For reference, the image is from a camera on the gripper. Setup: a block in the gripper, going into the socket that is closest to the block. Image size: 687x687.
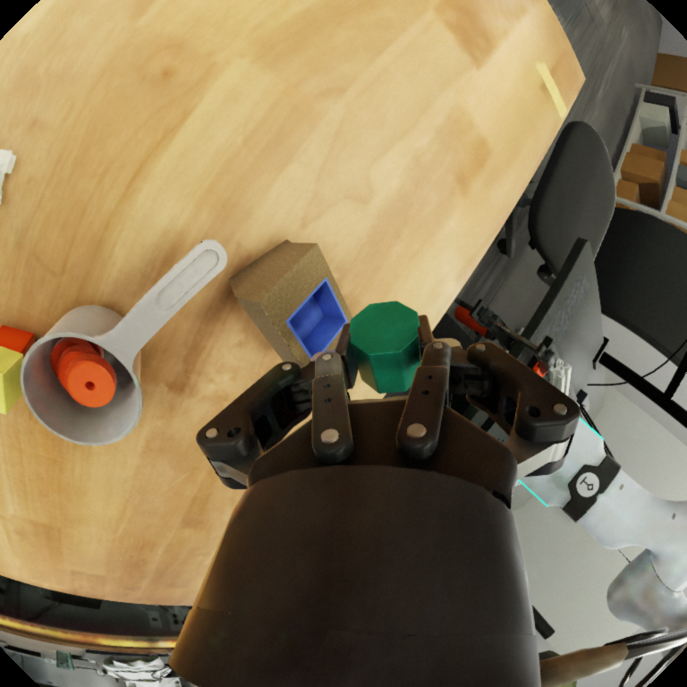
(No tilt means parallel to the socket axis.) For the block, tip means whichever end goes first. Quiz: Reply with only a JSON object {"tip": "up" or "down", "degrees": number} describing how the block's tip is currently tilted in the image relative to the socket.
{"tip": "up", "degrees": 15}

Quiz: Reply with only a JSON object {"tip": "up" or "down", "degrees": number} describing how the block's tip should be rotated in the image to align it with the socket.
{"tip": "down", "degrees": 15}

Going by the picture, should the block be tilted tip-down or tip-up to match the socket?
tip-down

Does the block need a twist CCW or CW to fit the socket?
It needs a 3° twist CCW.
